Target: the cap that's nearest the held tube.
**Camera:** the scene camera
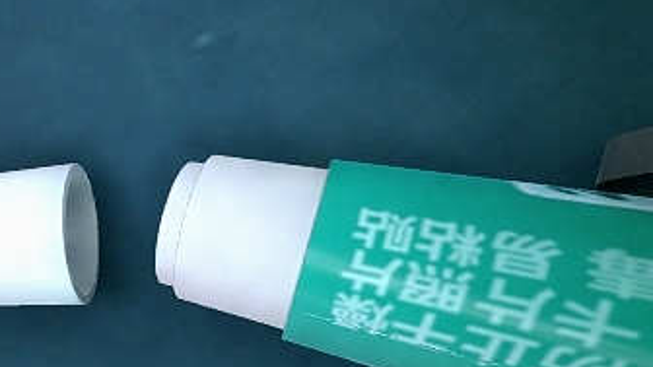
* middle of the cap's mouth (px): (83, 233)
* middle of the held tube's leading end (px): (177, 223)
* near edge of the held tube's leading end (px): (160, 220)
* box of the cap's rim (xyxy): [65, 172, 97, 293]
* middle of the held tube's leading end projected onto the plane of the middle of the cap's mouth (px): (72, 231)
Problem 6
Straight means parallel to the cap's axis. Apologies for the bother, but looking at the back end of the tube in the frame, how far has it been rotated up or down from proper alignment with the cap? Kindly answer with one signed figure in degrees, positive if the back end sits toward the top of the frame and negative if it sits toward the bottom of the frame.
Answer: -17°
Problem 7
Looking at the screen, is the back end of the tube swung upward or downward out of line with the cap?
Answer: downward
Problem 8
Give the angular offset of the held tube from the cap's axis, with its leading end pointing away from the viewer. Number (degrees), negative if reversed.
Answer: +11
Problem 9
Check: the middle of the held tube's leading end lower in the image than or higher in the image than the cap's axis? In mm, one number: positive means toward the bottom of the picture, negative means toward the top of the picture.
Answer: -0.5
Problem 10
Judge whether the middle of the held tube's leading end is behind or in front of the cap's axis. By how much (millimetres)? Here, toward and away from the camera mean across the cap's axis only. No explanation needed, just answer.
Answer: in front, 7.4 mm
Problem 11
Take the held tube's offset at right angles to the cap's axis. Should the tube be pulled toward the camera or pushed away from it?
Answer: pushed
